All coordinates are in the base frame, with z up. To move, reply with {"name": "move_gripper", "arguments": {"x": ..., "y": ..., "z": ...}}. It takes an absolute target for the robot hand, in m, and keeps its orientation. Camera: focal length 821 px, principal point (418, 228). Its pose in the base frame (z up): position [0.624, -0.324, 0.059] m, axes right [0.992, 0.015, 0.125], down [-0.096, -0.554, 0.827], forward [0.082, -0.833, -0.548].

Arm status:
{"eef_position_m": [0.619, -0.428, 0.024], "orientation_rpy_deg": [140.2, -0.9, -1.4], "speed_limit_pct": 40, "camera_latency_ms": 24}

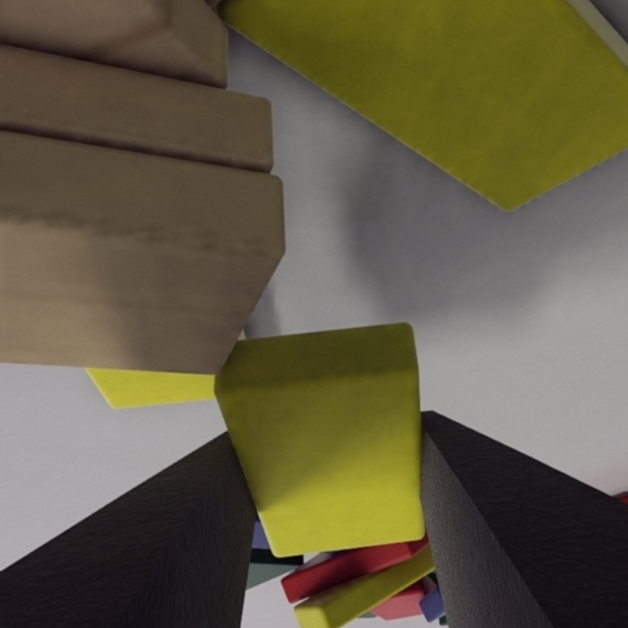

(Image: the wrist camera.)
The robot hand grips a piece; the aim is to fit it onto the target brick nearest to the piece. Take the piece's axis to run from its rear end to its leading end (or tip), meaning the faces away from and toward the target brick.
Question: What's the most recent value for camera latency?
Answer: 24 ms
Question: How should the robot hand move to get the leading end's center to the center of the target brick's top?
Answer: {"name": "move_gripper", "arguments": {"x": 0.596, "y": -0.426, "z": 0.010}}
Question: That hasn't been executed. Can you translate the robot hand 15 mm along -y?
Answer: {"name": "move_gripper", "arguments": {"x": 0.619, "y": -0.443, "z": 0.024}}
